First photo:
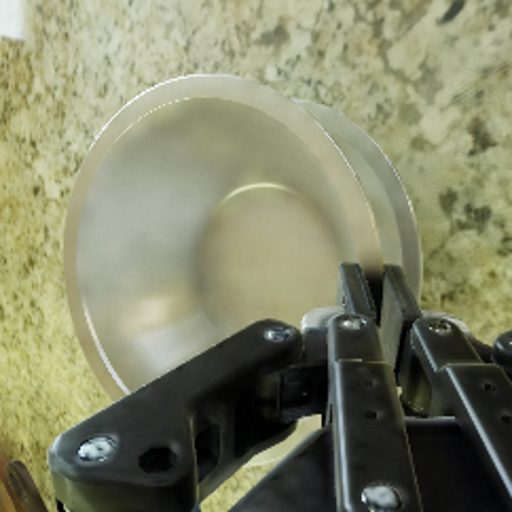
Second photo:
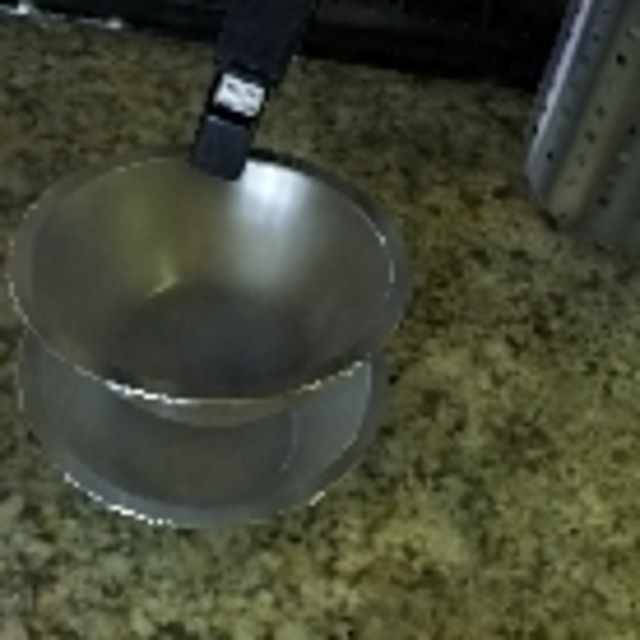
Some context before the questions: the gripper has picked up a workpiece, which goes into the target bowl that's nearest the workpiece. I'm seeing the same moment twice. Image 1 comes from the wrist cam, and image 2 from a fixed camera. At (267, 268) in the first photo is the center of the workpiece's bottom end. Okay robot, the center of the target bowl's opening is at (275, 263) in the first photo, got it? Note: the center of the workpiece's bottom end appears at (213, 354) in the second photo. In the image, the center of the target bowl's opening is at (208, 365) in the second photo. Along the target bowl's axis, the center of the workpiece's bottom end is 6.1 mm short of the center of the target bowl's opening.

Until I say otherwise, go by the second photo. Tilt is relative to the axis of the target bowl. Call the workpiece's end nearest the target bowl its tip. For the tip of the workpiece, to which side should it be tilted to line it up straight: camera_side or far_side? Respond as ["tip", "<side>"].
["tip", "far_side"]
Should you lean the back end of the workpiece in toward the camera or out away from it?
toward
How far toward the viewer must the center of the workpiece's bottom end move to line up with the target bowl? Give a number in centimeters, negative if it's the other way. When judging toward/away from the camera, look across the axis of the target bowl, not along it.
0.05
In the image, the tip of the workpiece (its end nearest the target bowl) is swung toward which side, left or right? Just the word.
right
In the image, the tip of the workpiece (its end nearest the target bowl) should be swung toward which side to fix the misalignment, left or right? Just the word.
left
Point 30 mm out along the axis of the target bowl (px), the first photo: (228, 271)
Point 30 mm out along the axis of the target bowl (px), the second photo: (212, 316)
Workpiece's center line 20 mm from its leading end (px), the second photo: (214, 316)
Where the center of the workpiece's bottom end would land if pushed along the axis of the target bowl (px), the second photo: (212, 364)
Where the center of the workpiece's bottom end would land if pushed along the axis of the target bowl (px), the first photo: (276, 267)
